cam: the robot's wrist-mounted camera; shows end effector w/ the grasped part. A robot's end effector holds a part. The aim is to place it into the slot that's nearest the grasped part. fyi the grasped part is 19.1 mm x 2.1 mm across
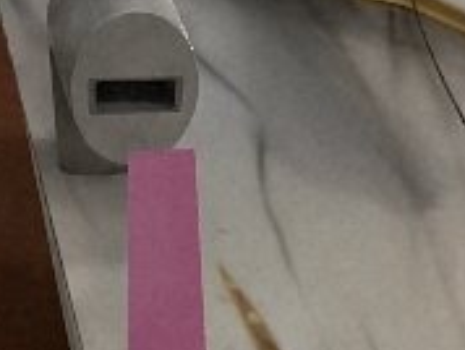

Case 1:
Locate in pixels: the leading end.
[161, 153]
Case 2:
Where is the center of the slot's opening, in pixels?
[135, 95]
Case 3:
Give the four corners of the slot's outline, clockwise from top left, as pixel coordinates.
[95, 81], [176, 79], [174, 109], [95, 112]
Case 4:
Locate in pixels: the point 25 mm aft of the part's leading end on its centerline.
[163, 216]
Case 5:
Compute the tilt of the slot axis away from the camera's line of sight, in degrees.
31
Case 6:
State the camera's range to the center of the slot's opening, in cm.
24.5 cm
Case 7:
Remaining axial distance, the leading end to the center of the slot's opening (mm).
33.1 mm
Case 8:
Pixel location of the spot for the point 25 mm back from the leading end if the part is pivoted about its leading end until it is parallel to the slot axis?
[184, 215]
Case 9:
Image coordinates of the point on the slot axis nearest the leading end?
[162, 168]
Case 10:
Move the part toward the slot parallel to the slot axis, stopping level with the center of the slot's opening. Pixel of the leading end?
[134, 80]
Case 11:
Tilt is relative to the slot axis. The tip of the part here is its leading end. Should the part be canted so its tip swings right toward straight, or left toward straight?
Left
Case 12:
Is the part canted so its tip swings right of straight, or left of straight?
Right
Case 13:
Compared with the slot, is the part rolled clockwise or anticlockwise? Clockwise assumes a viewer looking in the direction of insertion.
Anticlockwise
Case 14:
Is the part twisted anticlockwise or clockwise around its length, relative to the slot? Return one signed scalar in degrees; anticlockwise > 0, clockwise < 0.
8
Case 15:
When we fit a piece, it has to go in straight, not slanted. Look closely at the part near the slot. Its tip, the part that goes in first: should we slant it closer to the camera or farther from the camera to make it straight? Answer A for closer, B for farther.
A
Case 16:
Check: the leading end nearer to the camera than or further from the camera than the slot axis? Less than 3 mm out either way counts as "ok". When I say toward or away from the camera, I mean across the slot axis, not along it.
Nearer
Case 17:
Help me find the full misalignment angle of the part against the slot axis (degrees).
13
